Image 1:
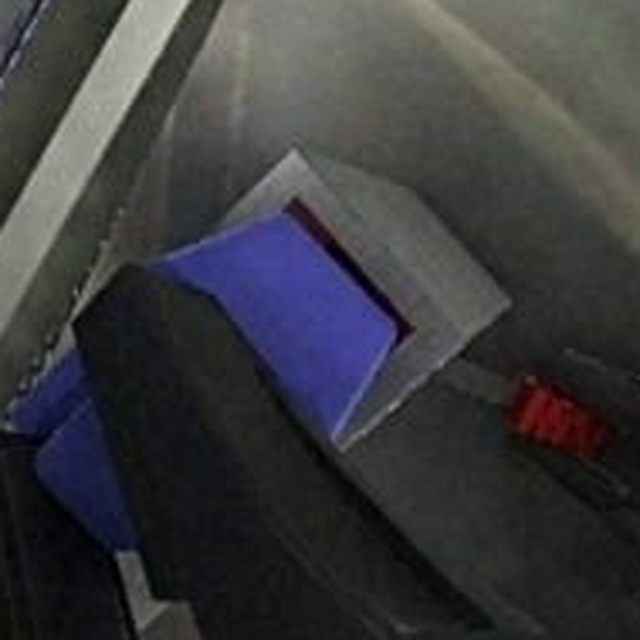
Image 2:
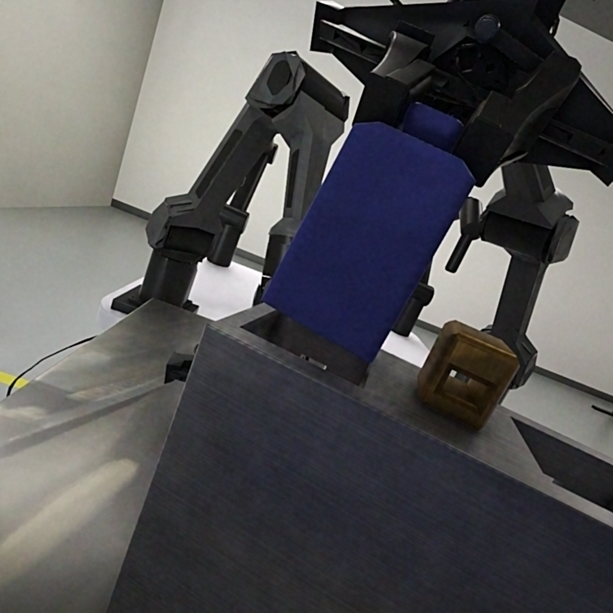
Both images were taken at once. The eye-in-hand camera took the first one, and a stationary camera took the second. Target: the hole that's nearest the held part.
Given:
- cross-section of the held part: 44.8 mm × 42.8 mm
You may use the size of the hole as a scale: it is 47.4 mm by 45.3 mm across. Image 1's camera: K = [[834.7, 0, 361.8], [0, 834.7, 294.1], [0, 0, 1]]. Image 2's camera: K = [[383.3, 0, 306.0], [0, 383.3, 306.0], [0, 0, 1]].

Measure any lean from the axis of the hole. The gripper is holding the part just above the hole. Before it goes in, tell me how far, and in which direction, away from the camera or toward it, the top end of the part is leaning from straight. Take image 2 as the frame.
8 degrees, away from the camera
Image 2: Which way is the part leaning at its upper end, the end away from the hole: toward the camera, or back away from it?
Back away from it
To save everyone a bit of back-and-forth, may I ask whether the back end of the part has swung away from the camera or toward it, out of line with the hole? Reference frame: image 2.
Away
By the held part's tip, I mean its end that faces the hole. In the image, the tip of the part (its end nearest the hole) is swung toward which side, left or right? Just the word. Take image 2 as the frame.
left
